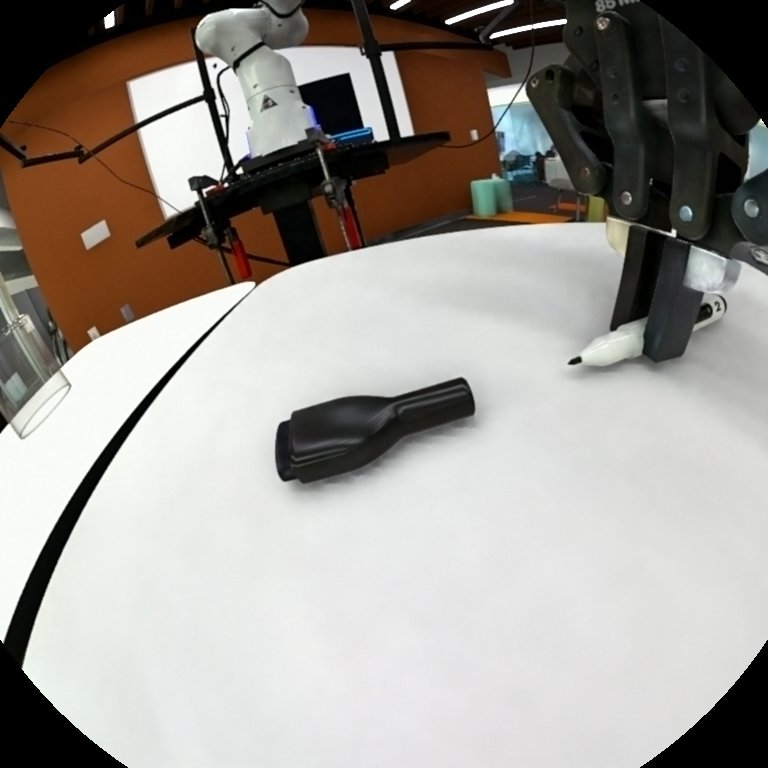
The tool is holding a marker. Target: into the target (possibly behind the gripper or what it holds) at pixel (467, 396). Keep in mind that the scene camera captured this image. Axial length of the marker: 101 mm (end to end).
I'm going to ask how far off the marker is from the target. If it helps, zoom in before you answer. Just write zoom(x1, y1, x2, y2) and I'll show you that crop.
zoom(420, 260, 650, 490)
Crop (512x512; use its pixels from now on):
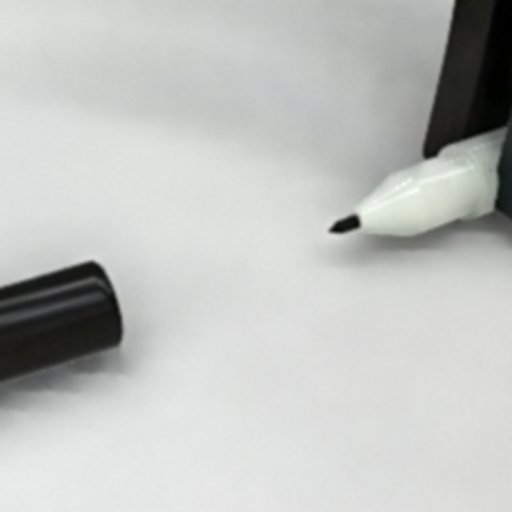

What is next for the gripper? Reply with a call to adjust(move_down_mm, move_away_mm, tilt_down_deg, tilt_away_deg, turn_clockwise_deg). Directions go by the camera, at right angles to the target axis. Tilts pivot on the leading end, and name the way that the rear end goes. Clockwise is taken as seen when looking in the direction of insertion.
adjust(-0.2, 0.1, 0, 0, 0)

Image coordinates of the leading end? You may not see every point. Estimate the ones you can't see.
x=326, y=231

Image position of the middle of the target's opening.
x=106, y=303

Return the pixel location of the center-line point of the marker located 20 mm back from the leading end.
x=433, y=192

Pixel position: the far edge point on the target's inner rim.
x=96, y=306

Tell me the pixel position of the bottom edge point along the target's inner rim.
x=117, y=340

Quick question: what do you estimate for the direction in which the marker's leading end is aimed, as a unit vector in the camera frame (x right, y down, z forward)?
[-0.96, 0.29, -0.03]

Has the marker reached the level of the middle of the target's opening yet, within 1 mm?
no

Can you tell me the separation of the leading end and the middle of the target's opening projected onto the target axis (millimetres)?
30

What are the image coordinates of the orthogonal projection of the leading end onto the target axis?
x=326, y=230

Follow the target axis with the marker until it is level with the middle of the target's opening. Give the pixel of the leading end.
x=106, y=304
